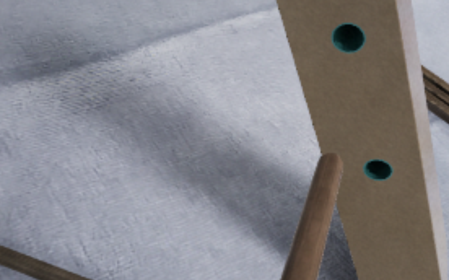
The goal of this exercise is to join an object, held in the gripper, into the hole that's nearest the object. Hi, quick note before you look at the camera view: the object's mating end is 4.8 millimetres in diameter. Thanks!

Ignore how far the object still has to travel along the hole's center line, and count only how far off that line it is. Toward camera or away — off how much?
3 mm away from the camera.
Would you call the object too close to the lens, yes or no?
No
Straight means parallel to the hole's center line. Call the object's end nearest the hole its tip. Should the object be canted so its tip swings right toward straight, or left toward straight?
Left
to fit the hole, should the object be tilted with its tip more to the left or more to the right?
left
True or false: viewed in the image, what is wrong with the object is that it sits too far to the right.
True
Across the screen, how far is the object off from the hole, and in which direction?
2 mm to the right
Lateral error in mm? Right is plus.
2 mm
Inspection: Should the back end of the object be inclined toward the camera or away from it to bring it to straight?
The back end should be inclined 3° away from the camera.
